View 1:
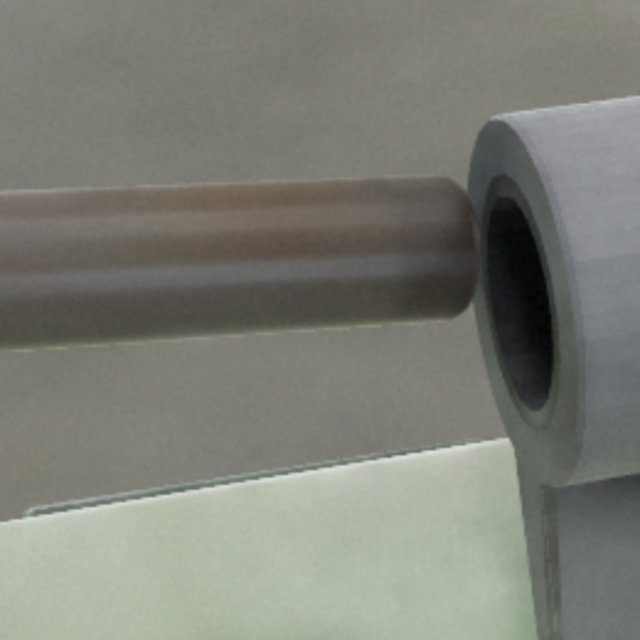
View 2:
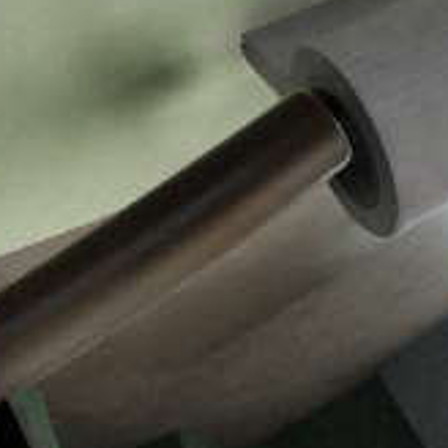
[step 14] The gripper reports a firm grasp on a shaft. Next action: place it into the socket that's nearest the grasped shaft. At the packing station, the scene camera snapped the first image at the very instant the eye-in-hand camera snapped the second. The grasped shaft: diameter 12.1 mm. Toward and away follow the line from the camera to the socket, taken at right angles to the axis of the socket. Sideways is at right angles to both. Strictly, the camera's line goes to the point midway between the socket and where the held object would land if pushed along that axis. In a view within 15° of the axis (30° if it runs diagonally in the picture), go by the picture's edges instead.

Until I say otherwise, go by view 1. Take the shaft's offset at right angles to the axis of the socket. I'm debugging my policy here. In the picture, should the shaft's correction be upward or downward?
Downward

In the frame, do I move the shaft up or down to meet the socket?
down

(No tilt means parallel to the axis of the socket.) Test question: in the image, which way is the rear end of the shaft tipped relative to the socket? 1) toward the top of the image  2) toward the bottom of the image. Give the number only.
1

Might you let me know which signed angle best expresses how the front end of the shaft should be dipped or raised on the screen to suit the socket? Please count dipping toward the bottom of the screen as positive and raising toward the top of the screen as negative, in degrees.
-4°

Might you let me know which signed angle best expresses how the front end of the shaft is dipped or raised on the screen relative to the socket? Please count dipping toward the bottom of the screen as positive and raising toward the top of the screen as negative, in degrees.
+4°

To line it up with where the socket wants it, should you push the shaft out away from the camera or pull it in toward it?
Pull in

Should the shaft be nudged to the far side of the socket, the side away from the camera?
No

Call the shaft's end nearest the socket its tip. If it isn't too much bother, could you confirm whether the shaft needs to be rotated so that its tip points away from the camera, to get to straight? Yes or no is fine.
No
